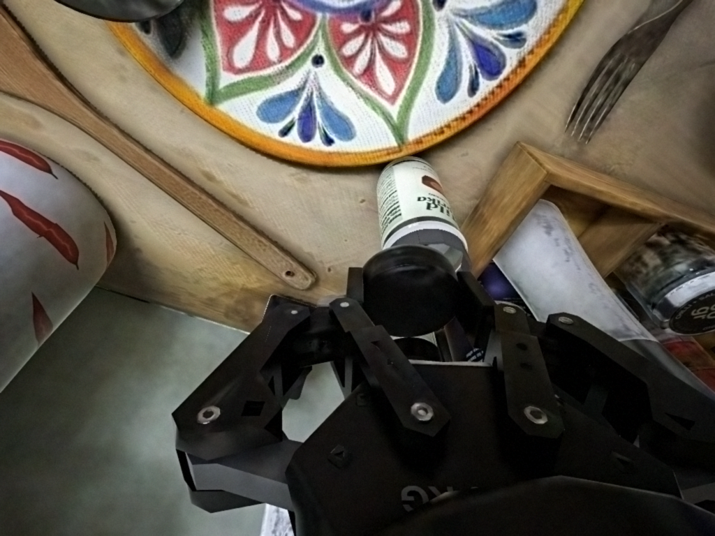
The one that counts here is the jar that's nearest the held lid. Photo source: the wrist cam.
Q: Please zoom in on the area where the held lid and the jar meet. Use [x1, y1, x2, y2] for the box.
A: [320, 160, 530, 370]
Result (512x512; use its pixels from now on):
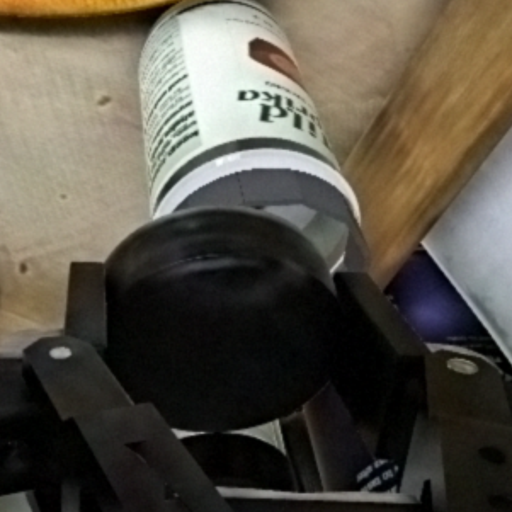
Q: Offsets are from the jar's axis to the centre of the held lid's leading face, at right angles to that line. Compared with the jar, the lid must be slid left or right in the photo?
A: Right
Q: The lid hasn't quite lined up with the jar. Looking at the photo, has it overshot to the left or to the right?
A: It has overshot to the left.
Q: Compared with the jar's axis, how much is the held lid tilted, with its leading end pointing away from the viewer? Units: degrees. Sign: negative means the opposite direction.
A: 2
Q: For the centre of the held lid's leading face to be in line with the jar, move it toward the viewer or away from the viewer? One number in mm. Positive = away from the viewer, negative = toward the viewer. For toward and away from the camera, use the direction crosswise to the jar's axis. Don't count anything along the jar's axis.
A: -0.2
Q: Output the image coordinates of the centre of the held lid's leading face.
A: (210, 301)
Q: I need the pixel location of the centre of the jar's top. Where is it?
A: (264, 282)
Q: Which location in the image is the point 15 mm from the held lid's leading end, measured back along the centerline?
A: (219, 350)
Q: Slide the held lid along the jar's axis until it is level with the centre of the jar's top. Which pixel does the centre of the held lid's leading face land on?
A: (209, 293)
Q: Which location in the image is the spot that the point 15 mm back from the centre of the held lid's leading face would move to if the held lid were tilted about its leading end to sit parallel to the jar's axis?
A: (219, 352)
